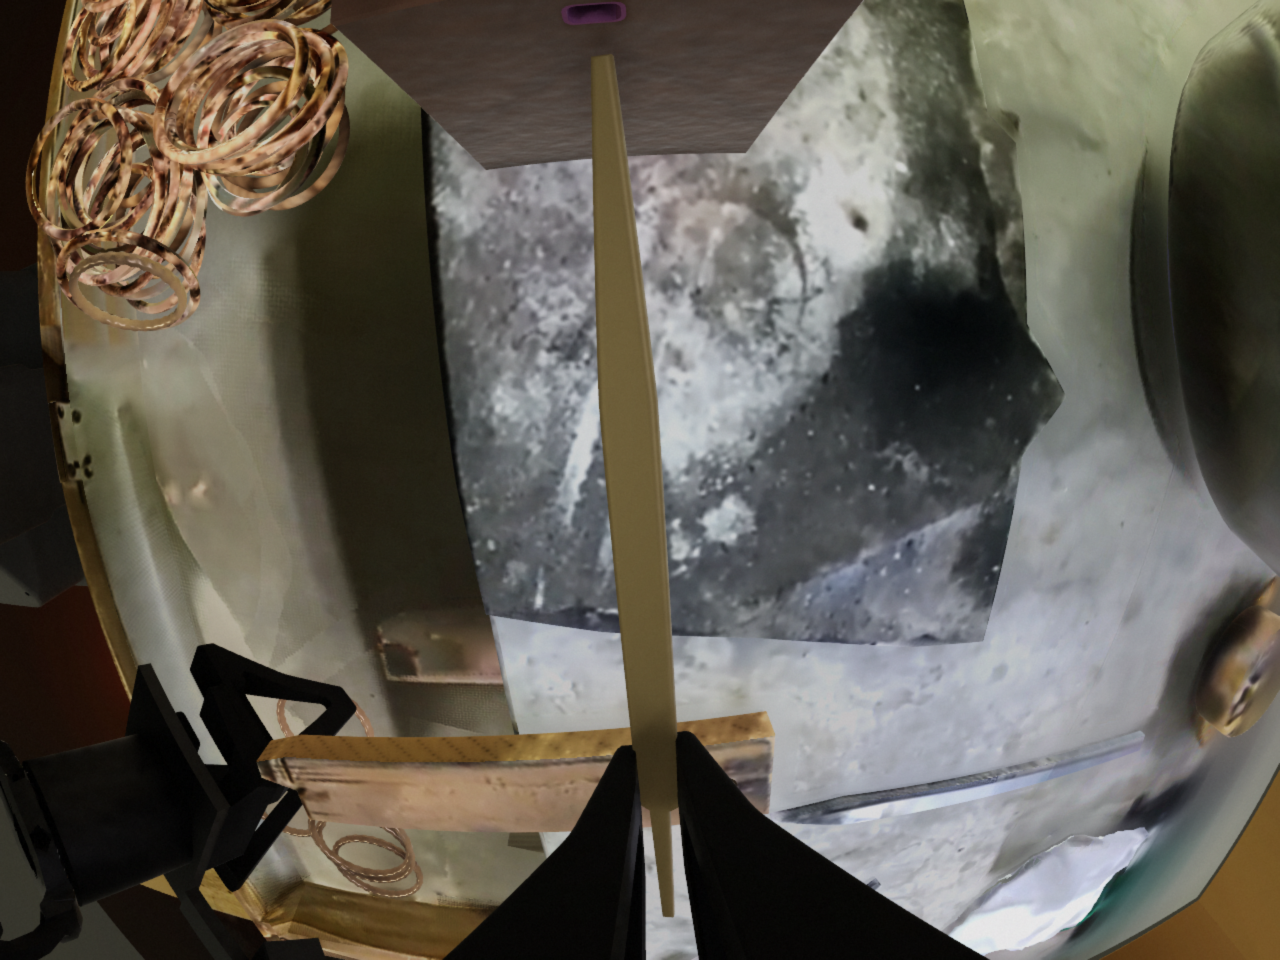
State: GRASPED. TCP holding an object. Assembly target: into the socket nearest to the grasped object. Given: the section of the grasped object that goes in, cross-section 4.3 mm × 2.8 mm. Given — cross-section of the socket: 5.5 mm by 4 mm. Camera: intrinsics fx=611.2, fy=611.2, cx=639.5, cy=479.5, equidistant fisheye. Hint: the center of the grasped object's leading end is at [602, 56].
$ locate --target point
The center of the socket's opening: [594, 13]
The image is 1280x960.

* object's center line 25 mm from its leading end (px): [617, 262]
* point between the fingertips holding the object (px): [656, 764]
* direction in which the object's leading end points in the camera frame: [-0.07, -0.91, -0.40]
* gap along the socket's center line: 1.8 mm
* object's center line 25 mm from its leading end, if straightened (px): [614, 262]
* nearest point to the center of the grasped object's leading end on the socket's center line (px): [594, 27]
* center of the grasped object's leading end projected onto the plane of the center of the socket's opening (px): [601, 43]
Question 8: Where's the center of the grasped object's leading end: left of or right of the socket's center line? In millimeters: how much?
0.6 mm right
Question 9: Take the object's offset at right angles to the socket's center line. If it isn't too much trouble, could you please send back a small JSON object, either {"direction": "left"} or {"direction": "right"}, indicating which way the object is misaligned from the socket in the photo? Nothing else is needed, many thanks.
{"direction": "right"}
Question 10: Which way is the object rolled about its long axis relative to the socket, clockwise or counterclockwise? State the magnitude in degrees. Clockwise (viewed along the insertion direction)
11 degrees counterclockwise
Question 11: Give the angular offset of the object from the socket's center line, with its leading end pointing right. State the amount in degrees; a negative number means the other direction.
-1
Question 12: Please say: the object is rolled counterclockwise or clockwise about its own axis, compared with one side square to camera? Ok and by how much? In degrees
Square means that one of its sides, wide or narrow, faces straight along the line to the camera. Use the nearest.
12 degrees counterclockwise
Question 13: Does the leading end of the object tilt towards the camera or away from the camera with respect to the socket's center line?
towards
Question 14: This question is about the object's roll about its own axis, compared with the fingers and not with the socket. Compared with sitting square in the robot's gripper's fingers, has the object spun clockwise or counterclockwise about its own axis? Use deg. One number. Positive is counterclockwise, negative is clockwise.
12
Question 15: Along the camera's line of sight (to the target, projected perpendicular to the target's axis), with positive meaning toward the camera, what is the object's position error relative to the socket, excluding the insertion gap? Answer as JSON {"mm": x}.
{"mm": -7.9}
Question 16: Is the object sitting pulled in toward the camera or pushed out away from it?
Pushed out away from the camera, 7.9 mm.
